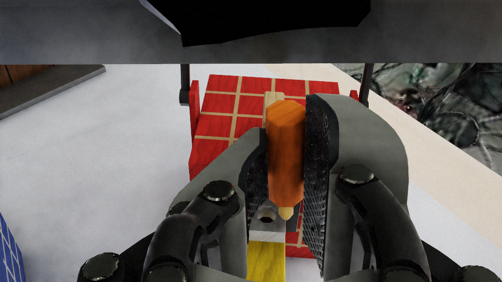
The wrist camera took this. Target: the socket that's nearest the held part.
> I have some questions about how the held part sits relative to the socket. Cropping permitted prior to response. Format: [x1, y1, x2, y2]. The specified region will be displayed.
[230, 130, 340, 240]
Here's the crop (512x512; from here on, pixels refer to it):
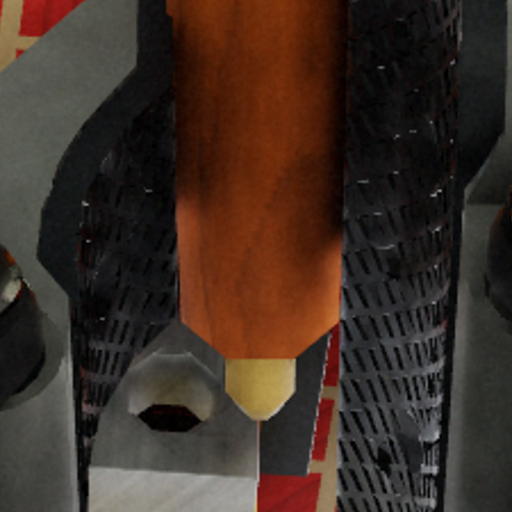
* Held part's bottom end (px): [259, 406]
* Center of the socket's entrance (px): [171, 393]
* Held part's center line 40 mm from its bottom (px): [259, 99]
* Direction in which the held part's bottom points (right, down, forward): [0.06, 0.70, 0.71]
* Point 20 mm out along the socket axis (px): [184, 241]
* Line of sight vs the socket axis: 39.7 degrees
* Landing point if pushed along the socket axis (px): [257, 425]
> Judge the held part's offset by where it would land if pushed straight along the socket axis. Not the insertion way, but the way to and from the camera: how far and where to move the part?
2.5 mm farther from the camera
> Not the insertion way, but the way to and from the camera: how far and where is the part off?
2.5 mm too close to the camera
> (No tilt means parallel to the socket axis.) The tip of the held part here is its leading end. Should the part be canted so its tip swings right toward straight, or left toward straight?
Left
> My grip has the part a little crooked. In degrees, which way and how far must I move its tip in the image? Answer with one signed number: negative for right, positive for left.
4.5°
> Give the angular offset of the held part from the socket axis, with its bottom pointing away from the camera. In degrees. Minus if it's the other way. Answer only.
5.1
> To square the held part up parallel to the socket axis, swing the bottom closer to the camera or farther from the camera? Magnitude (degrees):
Closer, 5.1 degrees
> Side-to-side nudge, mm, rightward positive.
-8.0 mm
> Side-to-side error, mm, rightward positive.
8.0 mm
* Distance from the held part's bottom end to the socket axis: 8.4 mm
